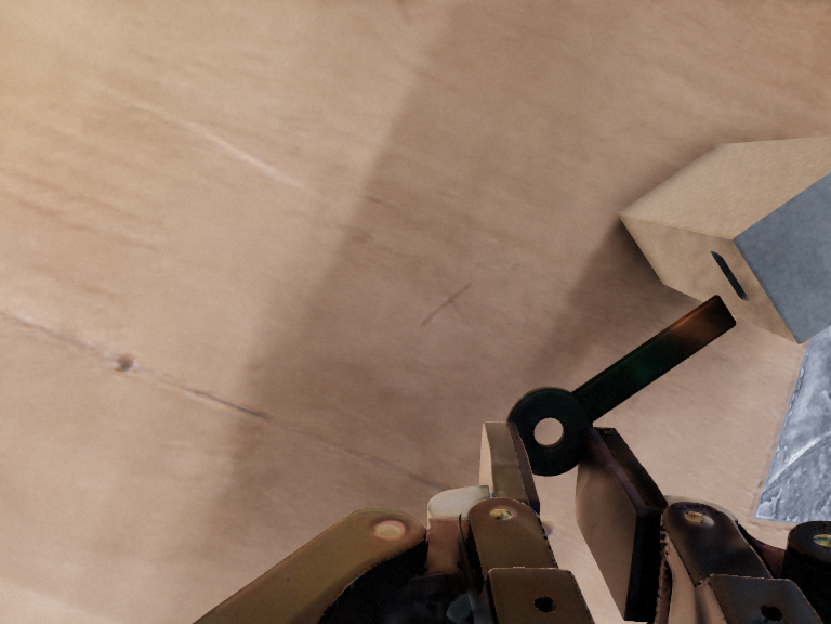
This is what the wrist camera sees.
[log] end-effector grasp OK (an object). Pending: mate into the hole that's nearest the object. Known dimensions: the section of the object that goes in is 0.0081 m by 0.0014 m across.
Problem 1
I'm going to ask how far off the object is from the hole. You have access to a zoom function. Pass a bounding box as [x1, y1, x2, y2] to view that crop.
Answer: [600, 200, 800, 400]
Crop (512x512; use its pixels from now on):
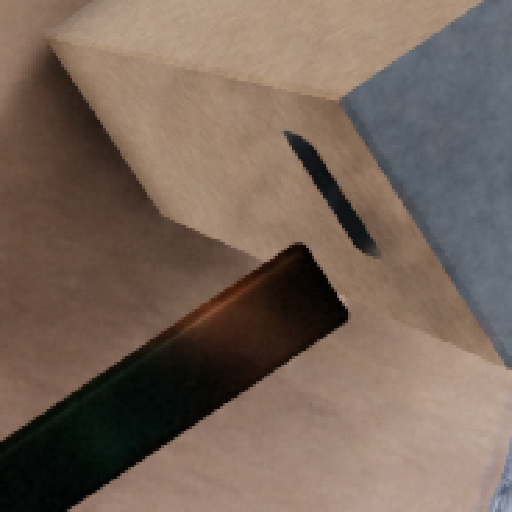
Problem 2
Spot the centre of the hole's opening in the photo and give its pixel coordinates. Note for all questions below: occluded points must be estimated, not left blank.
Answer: (332, 194)
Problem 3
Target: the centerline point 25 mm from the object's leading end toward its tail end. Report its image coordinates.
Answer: (70, 456)
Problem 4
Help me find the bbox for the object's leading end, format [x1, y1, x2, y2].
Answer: [300, 238, 354, 316]
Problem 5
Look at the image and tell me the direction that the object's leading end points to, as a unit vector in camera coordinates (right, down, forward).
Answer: [0.80, -0.58, -0.11]
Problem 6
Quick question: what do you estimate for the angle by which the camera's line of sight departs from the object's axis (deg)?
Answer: 79 deg
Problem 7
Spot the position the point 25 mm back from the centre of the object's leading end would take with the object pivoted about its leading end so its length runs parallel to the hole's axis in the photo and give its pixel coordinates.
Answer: (68, 452)
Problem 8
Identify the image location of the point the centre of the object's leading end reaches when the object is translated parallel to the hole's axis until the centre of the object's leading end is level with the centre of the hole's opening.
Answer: (367, 252)
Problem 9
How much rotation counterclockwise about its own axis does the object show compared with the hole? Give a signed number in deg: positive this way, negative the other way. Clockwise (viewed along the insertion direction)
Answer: -1
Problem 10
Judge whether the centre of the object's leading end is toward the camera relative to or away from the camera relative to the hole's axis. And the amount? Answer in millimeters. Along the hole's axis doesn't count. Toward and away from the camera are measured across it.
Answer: Away, 2.7 mm
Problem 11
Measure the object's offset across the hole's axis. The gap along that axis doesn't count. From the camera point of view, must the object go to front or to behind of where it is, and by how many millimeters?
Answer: To front, 2.7 mm
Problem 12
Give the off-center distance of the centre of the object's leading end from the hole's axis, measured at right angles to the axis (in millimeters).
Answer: 5.9 mm
